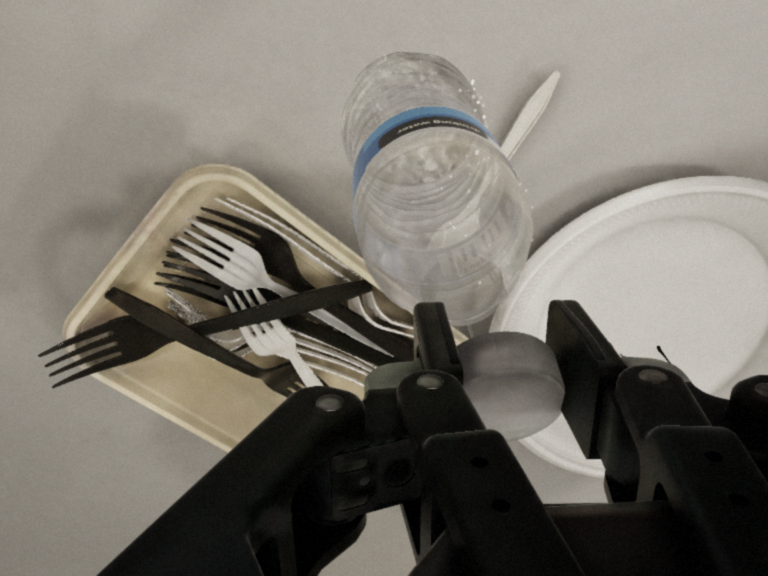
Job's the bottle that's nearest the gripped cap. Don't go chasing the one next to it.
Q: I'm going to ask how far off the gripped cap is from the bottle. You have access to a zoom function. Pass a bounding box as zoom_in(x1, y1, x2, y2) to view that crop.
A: zoom_in(360, 230, 640, 510)
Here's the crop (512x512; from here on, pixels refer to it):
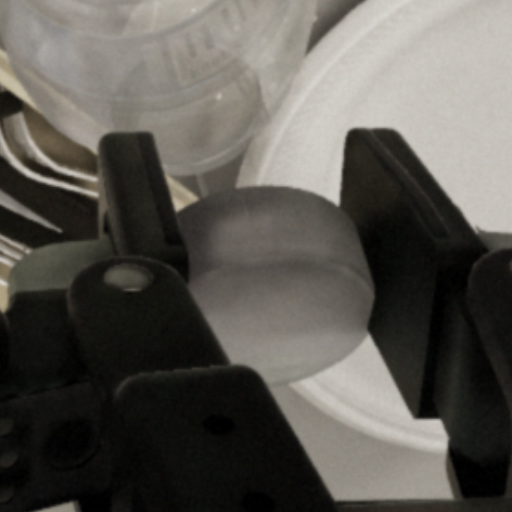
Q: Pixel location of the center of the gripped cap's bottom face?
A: (247, 255)
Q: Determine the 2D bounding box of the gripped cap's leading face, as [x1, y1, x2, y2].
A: [138, 181, 357, 321]
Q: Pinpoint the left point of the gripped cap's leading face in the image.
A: (140, 280)
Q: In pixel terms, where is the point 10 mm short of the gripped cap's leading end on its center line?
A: (260, 316)
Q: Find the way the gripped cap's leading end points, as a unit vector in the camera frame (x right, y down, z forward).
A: [-0.06, -0.70, 0.71]
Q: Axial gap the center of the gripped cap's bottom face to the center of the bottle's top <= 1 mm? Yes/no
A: no
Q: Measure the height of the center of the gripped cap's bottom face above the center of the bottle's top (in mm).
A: 32.8 mm
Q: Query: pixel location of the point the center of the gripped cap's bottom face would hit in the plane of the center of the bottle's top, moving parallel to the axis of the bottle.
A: (205, 128)
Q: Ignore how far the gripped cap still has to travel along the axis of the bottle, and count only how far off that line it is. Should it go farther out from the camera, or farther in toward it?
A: Farther out from the camera, 1.6 mm.
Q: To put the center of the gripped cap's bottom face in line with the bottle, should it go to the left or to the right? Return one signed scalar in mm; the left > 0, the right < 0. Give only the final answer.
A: 2.1
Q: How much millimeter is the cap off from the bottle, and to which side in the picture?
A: 2.1 mm to the right
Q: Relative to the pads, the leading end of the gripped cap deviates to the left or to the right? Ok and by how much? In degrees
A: left, 1 deg
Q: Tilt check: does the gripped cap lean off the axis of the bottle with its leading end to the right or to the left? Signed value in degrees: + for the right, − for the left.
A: 4
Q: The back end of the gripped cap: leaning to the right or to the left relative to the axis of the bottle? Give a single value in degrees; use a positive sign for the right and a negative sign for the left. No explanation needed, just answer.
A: -4
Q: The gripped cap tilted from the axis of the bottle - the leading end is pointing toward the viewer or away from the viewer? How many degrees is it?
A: toward, 13 deg
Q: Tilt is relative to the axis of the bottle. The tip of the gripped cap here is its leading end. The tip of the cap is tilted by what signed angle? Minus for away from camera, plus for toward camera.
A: +13°
